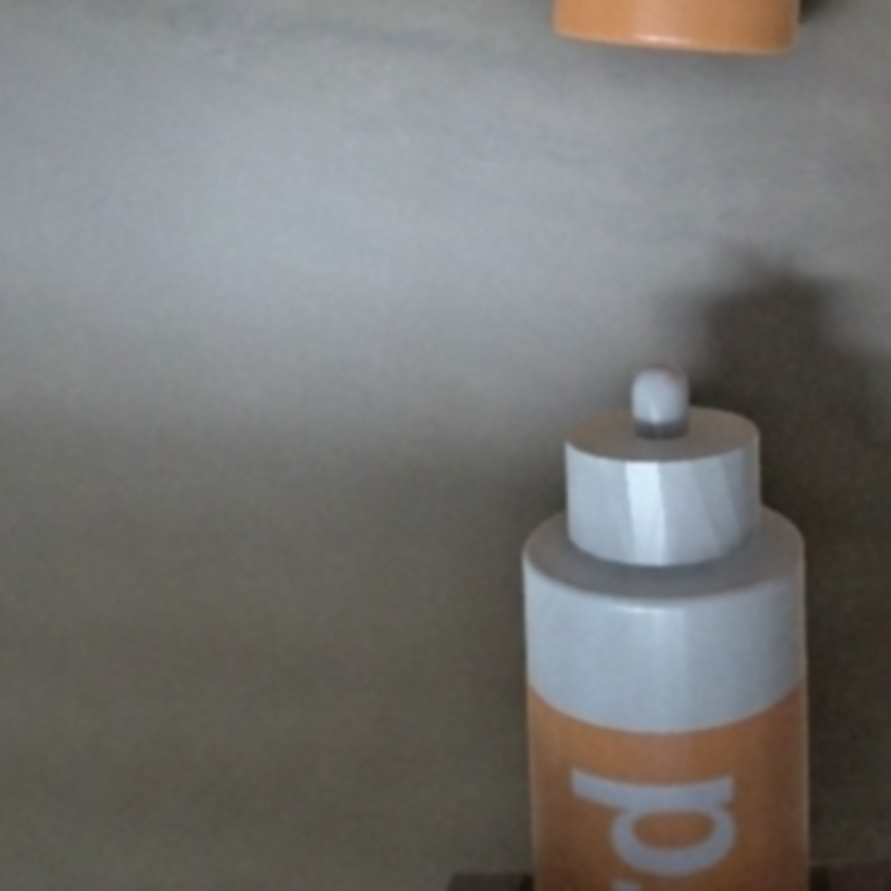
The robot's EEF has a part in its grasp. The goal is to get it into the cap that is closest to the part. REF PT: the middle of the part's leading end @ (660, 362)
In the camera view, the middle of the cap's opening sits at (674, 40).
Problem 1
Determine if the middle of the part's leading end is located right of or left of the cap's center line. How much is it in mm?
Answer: 1 mm right

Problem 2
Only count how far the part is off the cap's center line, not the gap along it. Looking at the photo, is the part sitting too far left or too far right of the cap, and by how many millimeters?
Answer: Too far right, 1 mm

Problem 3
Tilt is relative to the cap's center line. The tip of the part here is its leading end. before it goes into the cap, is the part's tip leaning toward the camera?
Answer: no

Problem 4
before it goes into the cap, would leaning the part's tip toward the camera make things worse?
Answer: no

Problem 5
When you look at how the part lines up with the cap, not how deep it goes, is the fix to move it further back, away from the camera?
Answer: Yes

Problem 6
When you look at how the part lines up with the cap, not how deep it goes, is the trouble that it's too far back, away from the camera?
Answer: No

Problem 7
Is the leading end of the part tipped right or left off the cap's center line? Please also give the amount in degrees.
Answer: 6° left
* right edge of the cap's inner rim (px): (777, 48)
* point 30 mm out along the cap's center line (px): (644, 446)

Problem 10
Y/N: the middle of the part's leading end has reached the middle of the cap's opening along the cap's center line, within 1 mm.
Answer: no
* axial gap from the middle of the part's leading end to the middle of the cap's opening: 20 mm
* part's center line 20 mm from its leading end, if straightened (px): (639, 635)
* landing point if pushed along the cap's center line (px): (683, 50)
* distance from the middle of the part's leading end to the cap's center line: 9 mm
